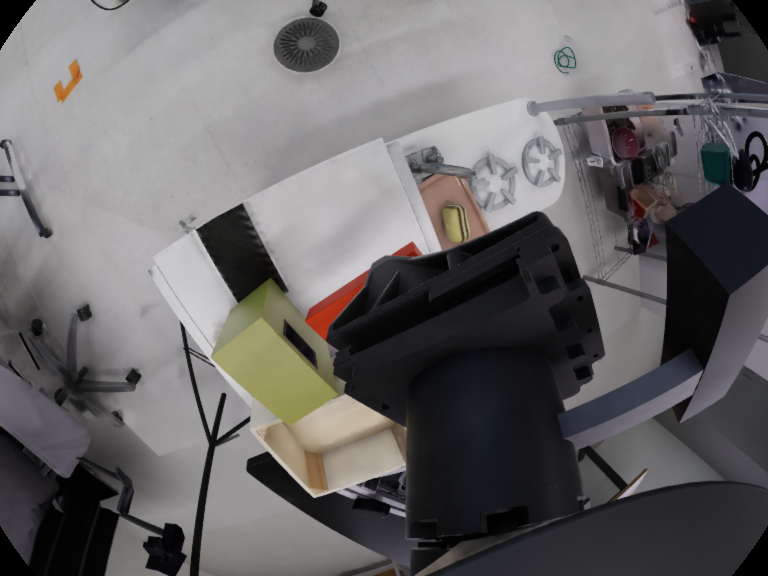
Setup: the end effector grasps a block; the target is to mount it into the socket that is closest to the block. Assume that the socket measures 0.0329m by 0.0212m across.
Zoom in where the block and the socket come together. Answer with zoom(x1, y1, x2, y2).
zoom(250, 300, 350, 400)
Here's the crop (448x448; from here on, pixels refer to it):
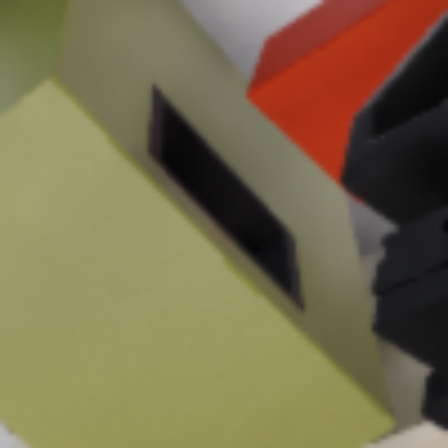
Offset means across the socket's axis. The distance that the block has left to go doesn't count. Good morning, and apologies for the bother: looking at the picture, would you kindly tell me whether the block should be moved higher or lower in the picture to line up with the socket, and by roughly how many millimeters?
Lower, by 1.9 mm
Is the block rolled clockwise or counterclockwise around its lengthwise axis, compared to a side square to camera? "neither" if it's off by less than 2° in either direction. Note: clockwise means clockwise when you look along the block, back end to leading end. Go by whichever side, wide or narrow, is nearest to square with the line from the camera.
Counterclockwise
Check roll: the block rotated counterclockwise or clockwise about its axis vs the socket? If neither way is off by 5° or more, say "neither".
neither
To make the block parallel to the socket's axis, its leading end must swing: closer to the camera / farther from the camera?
Closer
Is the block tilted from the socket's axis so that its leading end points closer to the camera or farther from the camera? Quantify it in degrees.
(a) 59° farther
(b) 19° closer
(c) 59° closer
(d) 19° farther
d
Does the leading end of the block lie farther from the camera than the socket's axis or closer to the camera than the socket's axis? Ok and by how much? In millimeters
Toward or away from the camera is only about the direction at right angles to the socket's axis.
Hard to tell from this view: somewhere between 2.0 mm closer and 9.0 mm farther. I'd look again from closer, or from another side.
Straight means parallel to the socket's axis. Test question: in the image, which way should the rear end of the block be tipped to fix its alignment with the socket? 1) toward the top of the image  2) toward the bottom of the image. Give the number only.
1
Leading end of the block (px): [311, 122]
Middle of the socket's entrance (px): [226, 197]
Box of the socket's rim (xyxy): [161, 100, 292, 296]
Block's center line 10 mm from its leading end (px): [356, 95]
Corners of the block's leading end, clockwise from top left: [264, 38], [373, 145], [360, 207], [243, 96]
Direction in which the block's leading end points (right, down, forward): [-0.81, 0.50, 0.31]
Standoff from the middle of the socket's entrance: 19.3 mm
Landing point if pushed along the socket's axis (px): [220, 187]
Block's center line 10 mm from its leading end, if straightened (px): [360, 87]
